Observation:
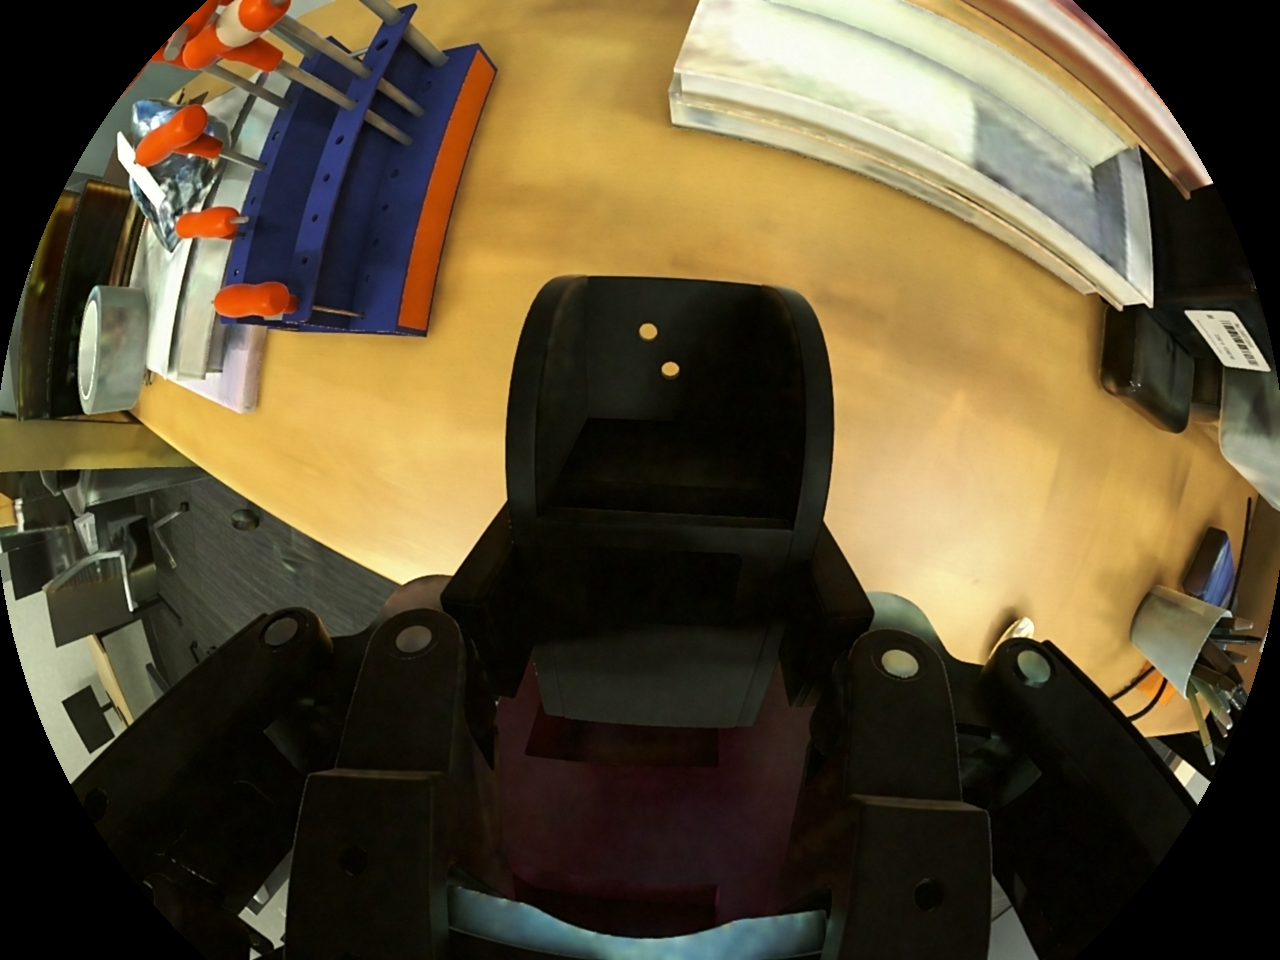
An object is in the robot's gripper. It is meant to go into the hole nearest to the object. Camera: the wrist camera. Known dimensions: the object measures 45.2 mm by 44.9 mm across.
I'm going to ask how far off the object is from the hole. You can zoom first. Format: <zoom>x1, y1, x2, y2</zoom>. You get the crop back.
<zoom>280, 250, 990, 960</zoom>
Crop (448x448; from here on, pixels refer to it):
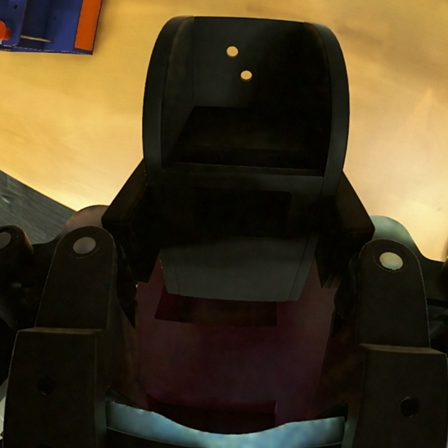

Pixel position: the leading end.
[235, 251]

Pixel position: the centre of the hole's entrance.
[220, 275]

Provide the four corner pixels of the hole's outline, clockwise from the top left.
[180, 236], [276, 235], [278, 325], [153, 318]

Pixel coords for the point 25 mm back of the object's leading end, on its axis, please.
[239, 202]

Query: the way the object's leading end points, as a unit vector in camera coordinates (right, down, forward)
[-0.03, 0.89, 0.46]

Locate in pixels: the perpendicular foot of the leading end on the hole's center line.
[217, 258]

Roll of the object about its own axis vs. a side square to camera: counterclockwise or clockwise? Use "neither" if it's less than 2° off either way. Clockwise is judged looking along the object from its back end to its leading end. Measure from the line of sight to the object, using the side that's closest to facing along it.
neither

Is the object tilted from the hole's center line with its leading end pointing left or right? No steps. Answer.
Left

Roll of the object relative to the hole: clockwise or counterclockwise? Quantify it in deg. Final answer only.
Counterclockwise, 2°

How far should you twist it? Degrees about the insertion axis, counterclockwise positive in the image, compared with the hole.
-2

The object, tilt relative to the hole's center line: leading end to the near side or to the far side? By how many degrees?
Far side, 2°

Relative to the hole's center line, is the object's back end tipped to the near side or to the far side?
Near side
